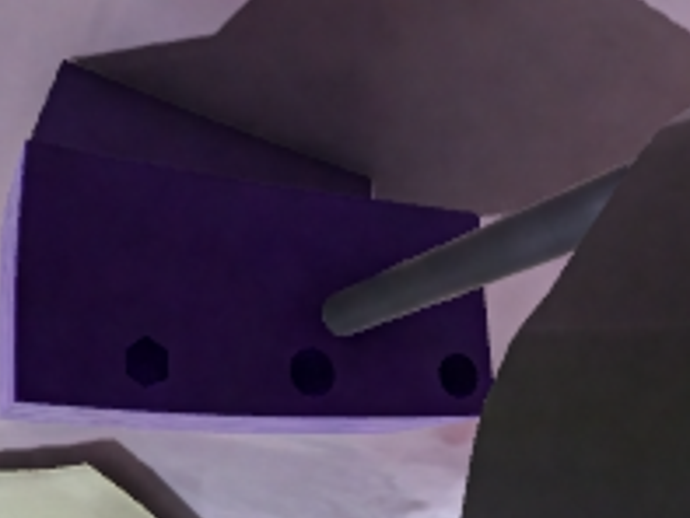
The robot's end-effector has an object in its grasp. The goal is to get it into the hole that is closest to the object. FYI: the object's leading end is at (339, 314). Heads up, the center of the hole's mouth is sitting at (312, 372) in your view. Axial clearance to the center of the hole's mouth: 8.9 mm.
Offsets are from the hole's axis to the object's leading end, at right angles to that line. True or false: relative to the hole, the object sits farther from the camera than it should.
True

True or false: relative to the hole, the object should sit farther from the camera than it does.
False

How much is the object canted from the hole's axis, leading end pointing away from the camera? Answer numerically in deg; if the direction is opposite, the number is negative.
-1

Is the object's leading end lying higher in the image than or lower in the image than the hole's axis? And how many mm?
8 mm higher

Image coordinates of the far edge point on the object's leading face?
(356, 309)

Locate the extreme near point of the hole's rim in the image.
(291, 380)

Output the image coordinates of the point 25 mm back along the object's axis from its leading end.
(398, 291)

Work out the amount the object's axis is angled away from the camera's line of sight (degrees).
26

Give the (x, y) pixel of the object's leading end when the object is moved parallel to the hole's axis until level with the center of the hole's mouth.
(322, 322)
